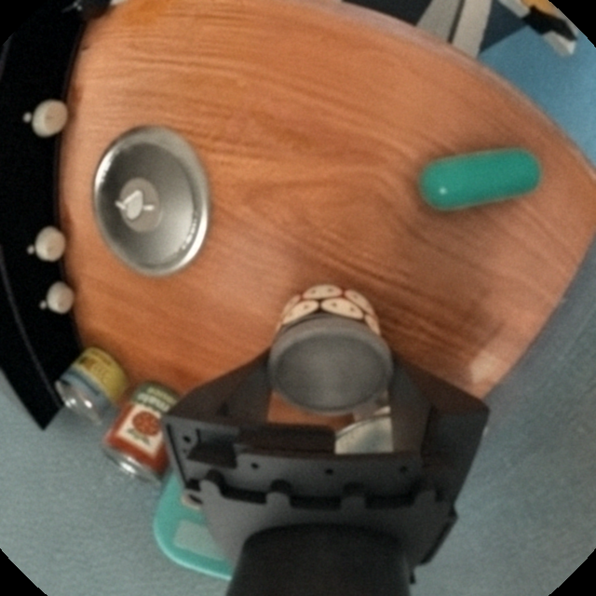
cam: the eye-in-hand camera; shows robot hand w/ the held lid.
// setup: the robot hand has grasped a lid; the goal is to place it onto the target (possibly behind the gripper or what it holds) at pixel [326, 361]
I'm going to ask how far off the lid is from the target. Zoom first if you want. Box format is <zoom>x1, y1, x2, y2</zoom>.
<zoom>240, 260, 460, 480</zoom>
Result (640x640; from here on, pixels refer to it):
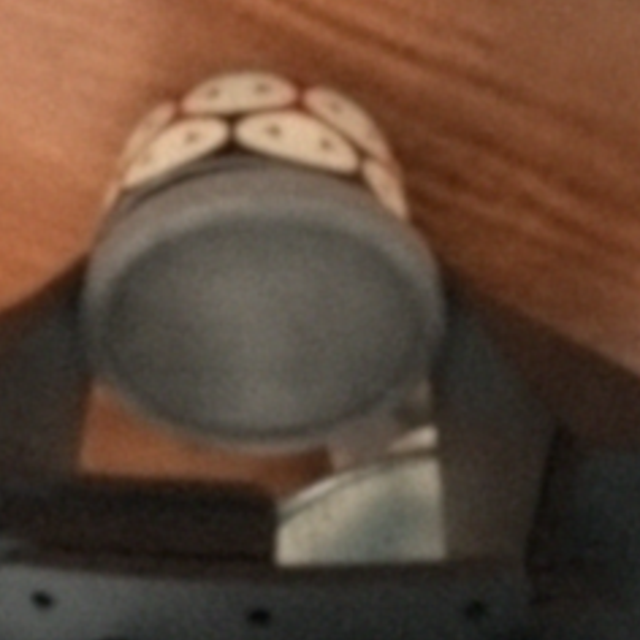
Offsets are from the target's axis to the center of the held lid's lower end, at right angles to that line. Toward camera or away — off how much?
2.1 mm away from the camera.
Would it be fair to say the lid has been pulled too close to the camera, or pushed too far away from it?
pushed
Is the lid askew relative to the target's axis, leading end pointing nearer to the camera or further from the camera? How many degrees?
0°
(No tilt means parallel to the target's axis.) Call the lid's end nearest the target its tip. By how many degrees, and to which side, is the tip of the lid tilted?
3° to the left
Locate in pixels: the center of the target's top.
(250,295)
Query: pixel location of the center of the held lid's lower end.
(262,313)
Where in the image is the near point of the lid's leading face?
(272,165)
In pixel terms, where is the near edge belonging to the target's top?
(258,154)
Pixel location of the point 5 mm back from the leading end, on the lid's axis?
(261,332)
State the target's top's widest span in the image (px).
330 px
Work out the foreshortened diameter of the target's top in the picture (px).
243 px
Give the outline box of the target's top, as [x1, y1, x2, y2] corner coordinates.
[87, 156, 416, 401]
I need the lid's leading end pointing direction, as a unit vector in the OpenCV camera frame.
[0.09, -0.49, 0.87]
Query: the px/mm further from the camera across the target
3.9
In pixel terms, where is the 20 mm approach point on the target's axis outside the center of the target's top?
(244,374)
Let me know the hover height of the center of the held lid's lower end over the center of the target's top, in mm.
2.5 mm
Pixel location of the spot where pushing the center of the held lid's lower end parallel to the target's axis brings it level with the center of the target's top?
(262,304)
